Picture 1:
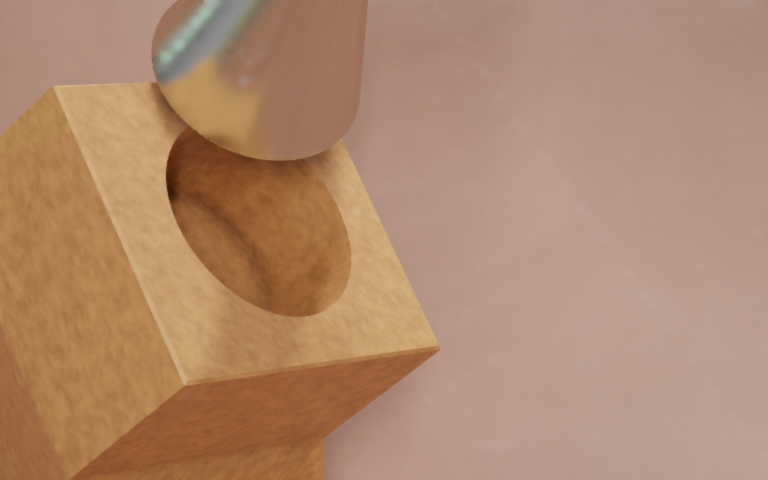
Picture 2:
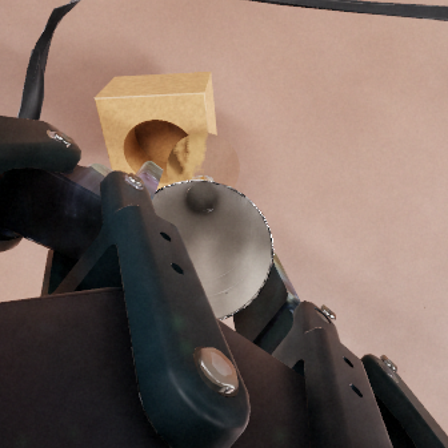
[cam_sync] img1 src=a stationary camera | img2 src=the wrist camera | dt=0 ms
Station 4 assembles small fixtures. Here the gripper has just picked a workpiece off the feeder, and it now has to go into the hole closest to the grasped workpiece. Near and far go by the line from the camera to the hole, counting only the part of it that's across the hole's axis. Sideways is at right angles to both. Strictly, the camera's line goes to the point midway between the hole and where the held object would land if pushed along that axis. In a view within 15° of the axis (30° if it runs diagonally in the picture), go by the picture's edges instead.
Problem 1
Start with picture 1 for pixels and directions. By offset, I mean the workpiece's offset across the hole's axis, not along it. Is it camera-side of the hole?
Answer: No.
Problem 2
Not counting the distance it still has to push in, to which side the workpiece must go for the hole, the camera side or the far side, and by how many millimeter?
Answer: To the camera side, 17.9 mm.
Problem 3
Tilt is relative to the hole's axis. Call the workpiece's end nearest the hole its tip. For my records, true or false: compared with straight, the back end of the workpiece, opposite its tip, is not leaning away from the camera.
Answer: True
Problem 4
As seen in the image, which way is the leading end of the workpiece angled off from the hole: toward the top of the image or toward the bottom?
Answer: bottom
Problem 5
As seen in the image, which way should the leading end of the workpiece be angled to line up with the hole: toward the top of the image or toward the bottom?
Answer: top
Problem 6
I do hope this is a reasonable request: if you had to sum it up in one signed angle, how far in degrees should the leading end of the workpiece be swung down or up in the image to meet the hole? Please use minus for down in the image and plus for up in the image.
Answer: +14°
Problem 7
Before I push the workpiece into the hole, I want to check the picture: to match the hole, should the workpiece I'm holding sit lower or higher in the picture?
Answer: lower
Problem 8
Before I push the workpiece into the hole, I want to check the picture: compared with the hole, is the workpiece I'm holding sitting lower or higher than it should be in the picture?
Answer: higher
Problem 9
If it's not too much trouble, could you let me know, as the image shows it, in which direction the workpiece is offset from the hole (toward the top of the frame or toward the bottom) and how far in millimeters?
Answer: Toward the top of the frame, 21.9 mm
